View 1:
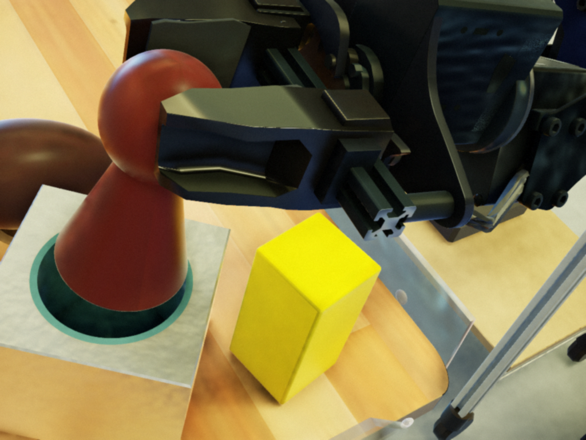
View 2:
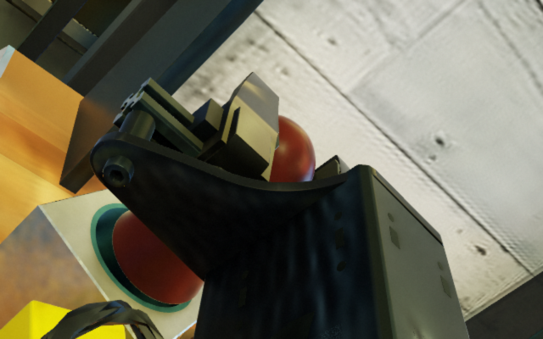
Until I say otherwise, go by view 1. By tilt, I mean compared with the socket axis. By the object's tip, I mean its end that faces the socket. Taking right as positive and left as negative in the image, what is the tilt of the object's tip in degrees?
-8°
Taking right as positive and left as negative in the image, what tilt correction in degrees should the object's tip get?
8°
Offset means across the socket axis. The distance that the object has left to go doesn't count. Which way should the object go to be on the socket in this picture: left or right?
left
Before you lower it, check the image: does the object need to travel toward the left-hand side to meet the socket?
Yes
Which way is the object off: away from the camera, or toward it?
away
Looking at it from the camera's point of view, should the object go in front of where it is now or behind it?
front
